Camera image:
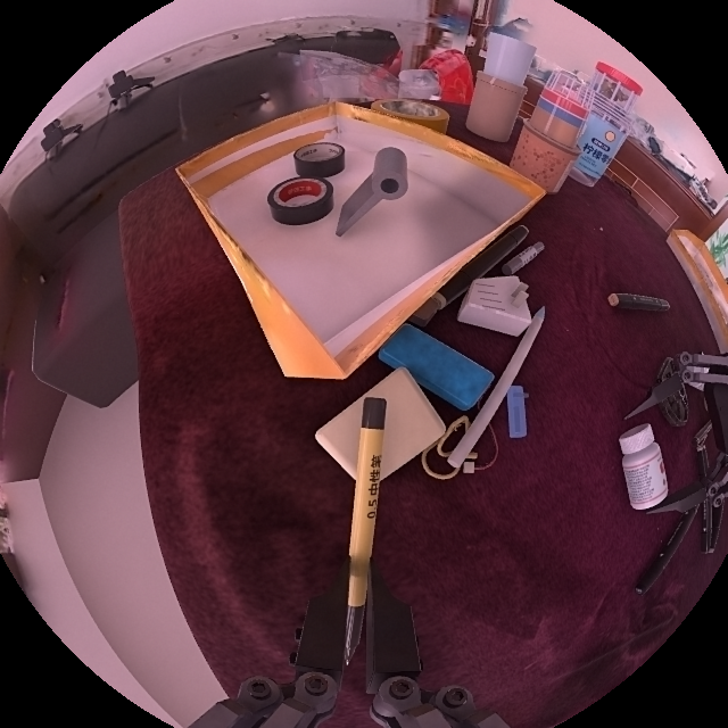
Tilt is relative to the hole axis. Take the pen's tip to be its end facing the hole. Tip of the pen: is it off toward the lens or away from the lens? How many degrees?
Toward the lens, 13°
